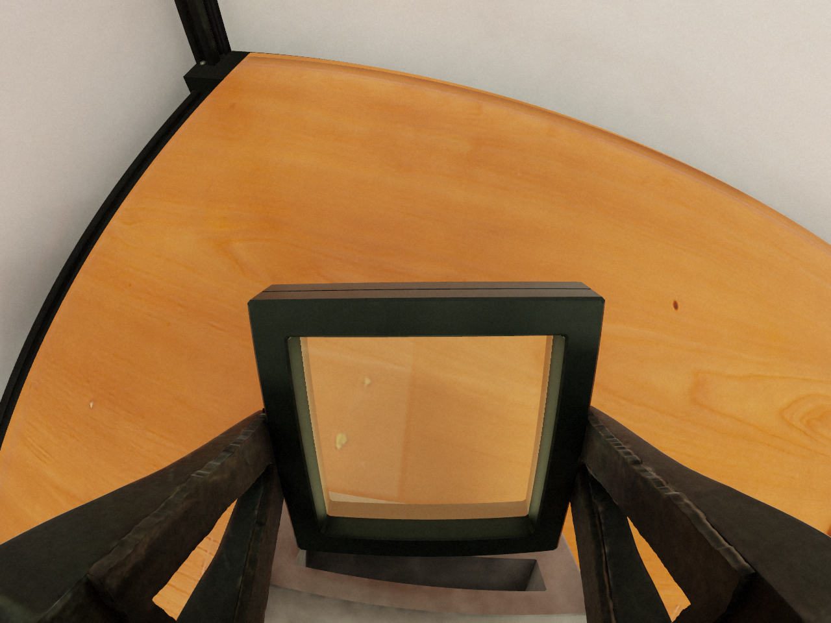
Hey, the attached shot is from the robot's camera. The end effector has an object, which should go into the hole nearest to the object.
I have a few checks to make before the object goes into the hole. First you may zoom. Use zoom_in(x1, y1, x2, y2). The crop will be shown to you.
zoom_in(200, 113, 710, 623)
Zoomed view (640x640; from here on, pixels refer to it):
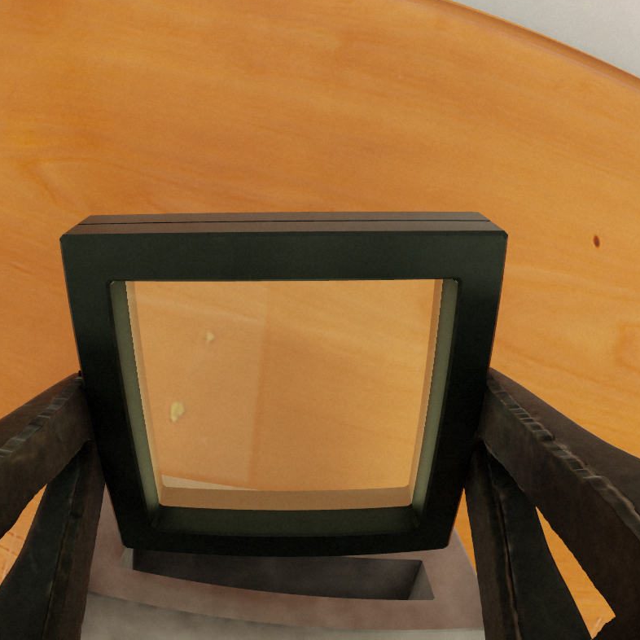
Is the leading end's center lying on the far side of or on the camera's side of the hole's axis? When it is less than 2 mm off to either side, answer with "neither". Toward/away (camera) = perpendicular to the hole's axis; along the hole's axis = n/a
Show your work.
Leading end at [285, 535], hole at [279, 571]
Gap along the axis ≈ 11.4 mm
Pushed straight in, it lands at [278, 572]
Its miss has a component of 1.5 px towards the camera
Scale that way ≈ 2.76 px/mm
Offset = 1.5 / 2.76 = 0.5 mm
=> neither
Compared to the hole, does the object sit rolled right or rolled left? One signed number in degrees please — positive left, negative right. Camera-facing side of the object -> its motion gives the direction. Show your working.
Across its leading end, its midline runs from [129, 527] to [441, 528]
Matched to the hole, that would run from [129, 526] to [442, 529]
So it's rolled about 1° right
=> -1
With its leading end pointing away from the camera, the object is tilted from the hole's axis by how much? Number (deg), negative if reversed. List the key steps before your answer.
If it were straight, the object would be seen about 52° from end-on
It's seen about 42° from end-on
Its back end leans 52 - 42 = 10° towards the camera, so its leading end points away from the camera
=> +10
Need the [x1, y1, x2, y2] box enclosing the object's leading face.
[122, 507, 448, 549]
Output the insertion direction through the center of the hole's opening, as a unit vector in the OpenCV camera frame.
[-0.13, 0.98, 0.13]
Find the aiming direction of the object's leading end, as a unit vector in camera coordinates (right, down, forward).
[0.02, 0.95, 0.30]
